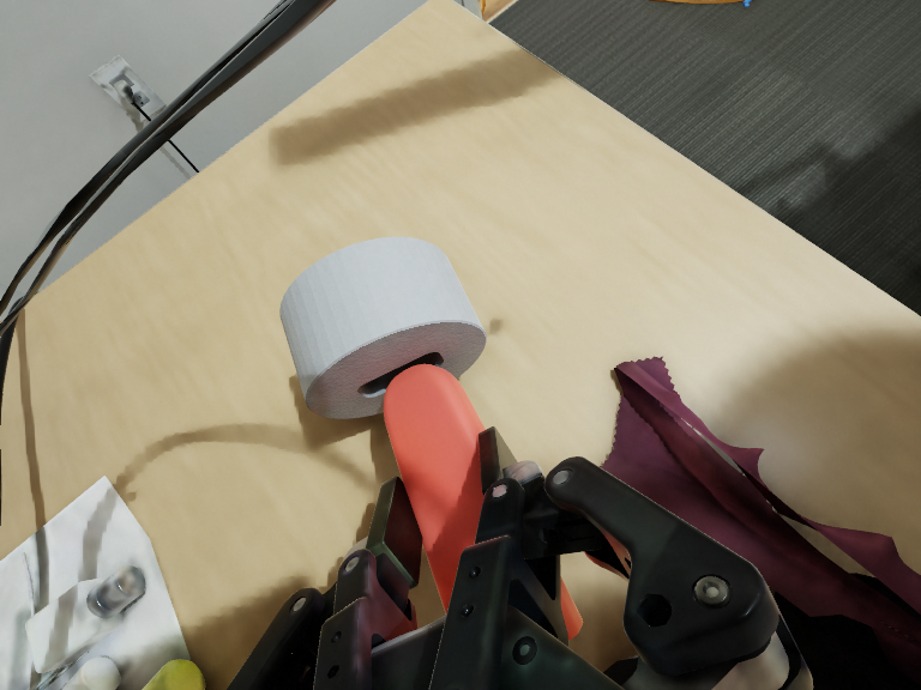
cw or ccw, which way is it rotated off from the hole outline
ccw
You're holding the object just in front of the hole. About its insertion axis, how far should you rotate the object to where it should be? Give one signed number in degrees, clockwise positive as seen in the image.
+16°
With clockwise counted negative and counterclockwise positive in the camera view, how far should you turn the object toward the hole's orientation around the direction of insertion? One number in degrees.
-16°
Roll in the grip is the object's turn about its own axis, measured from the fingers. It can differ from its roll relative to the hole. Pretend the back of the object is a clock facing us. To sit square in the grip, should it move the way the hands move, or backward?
It should move the way the hands move, 7°.
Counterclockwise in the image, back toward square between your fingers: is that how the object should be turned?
No
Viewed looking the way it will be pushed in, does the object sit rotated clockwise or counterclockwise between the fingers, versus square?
counterclockwise
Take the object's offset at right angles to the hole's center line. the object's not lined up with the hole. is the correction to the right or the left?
to the left
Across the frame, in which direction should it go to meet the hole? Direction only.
left
